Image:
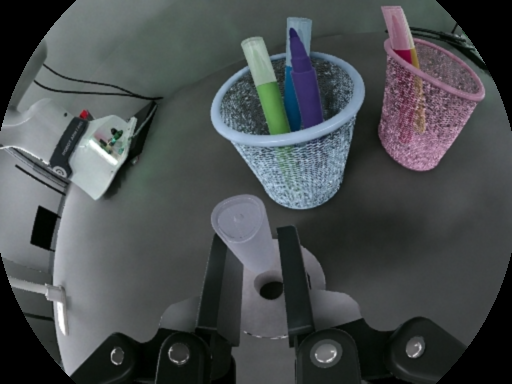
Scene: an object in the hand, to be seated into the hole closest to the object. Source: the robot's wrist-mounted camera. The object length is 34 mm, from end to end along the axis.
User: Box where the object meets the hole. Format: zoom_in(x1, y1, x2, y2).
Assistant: zoom_in(180, 140, 370, 330)
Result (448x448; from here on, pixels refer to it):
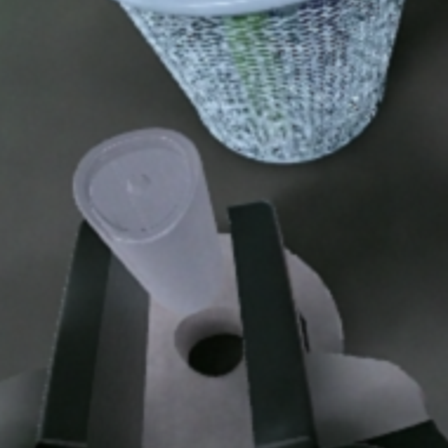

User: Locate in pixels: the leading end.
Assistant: [184, 273]

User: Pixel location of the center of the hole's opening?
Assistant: [212, 339]

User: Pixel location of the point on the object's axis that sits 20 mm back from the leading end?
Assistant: [161, 229]

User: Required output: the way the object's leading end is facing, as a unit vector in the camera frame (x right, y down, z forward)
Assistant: [0.17, 0.62, 0.77]

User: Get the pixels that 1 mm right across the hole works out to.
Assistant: 4.3

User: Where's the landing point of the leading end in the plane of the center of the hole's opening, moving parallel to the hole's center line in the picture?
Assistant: [203, 323]

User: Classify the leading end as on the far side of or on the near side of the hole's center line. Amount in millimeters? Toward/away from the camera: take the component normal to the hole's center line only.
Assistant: 4.8 mm to the far side

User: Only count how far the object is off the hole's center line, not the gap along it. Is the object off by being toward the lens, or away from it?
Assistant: Away from the lens, 4.8 mm.

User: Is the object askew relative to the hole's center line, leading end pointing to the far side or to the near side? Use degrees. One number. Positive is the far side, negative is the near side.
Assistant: 8.0

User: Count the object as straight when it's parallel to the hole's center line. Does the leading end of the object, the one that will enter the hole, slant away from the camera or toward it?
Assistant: away
